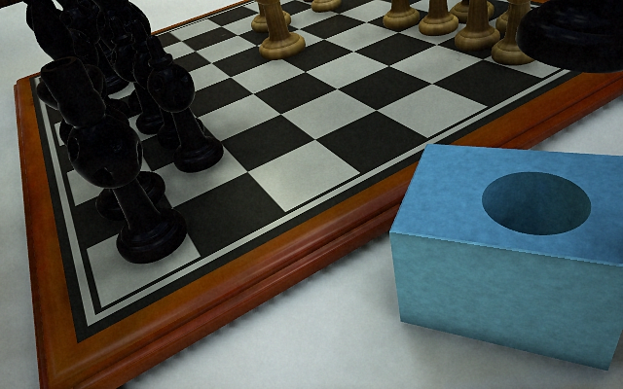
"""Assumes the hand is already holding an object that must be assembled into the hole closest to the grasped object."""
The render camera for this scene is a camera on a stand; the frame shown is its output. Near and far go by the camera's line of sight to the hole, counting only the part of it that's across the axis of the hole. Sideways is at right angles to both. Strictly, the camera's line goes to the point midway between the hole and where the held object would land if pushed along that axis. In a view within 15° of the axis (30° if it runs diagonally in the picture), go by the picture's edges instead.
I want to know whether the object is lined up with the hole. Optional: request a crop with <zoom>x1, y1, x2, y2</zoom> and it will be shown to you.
<zoom>243, 0, 623, 380</zoom>
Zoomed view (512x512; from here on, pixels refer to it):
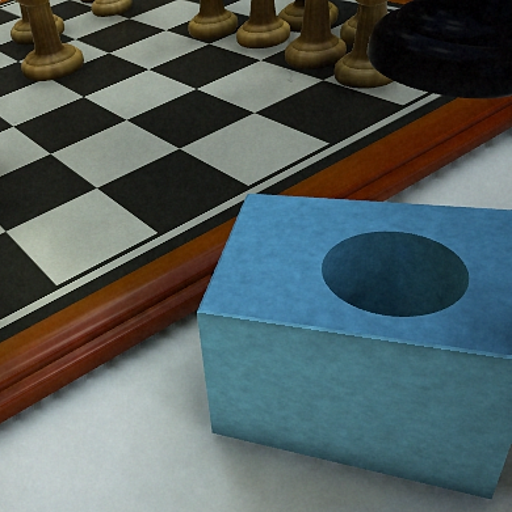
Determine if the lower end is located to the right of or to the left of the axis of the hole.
Right
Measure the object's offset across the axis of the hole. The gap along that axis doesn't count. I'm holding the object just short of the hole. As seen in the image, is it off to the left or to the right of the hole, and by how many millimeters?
To the right, 4 mm
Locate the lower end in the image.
(446, 67)
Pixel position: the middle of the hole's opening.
(392, 270)
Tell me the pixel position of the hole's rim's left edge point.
(322, 262)
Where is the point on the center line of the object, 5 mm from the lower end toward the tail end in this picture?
(457, 37)
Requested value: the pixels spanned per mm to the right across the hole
5.2
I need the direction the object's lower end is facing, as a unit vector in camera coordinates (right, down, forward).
[0.00, 0.77, 0.64]
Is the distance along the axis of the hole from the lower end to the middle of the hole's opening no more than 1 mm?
No
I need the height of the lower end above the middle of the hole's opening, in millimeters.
44 mm
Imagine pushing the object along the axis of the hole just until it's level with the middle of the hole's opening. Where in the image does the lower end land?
(415, 270)
